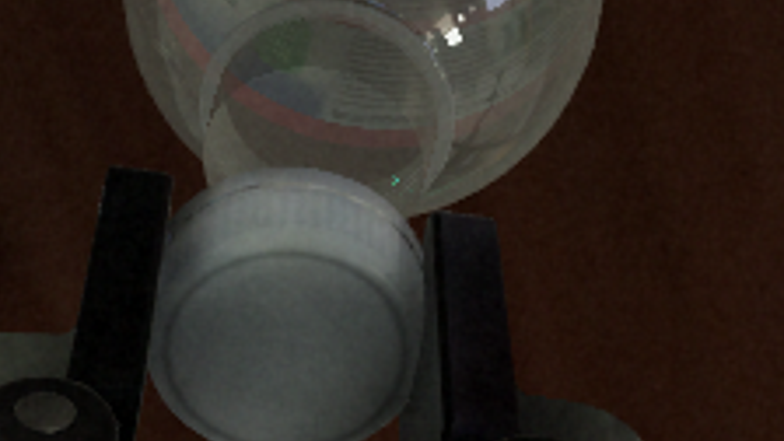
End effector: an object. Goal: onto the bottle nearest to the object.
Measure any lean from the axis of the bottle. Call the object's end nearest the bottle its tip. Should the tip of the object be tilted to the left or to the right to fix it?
The tip should be tilted to the right.

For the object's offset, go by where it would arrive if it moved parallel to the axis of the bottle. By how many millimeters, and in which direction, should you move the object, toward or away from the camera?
4.1 mm toward the camera

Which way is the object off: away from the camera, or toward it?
away
